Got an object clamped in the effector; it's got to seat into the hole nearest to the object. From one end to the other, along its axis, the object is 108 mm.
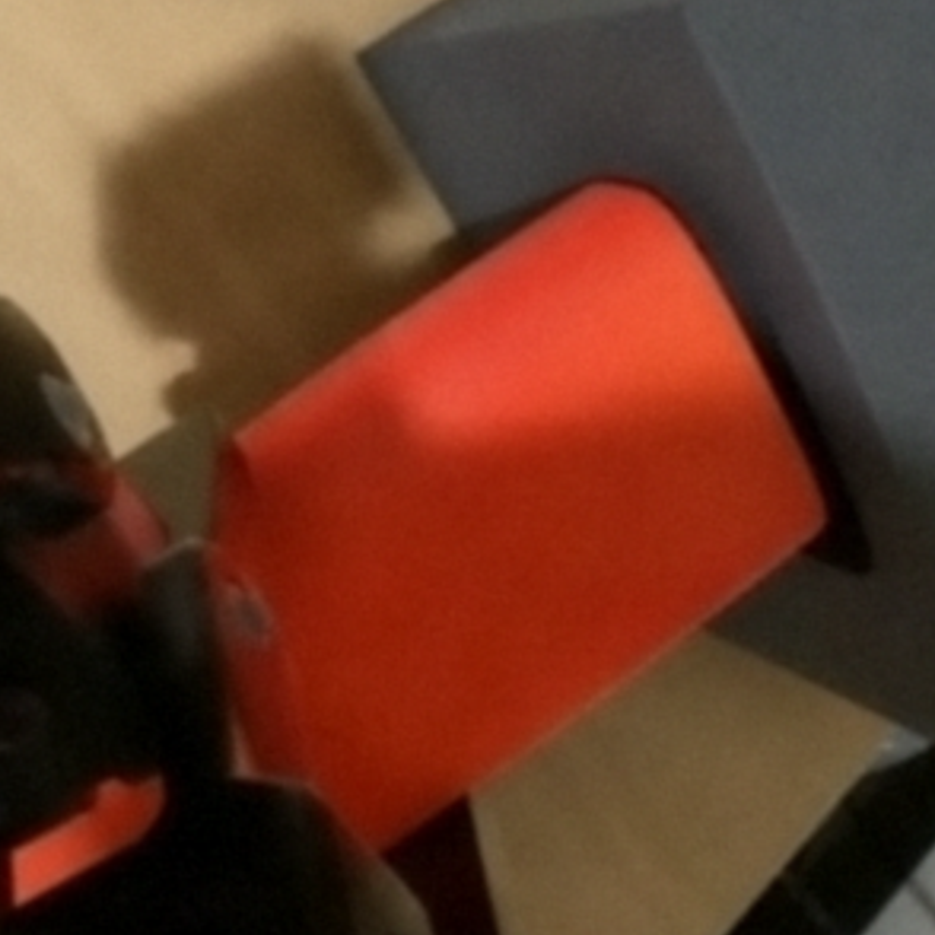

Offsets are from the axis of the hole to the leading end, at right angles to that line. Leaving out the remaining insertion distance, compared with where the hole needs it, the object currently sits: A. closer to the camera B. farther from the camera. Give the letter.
A
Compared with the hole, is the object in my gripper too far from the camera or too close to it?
It's too close to the camera.
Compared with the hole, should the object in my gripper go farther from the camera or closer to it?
It should go farther from the camera.
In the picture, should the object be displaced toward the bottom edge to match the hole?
Yes
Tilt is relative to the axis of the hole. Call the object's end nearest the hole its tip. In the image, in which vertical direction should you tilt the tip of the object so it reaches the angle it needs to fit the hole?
Up
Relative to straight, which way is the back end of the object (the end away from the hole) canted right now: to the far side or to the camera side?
Far side
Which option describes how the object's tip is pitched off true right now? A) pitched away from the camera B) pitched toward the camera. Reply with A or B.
B
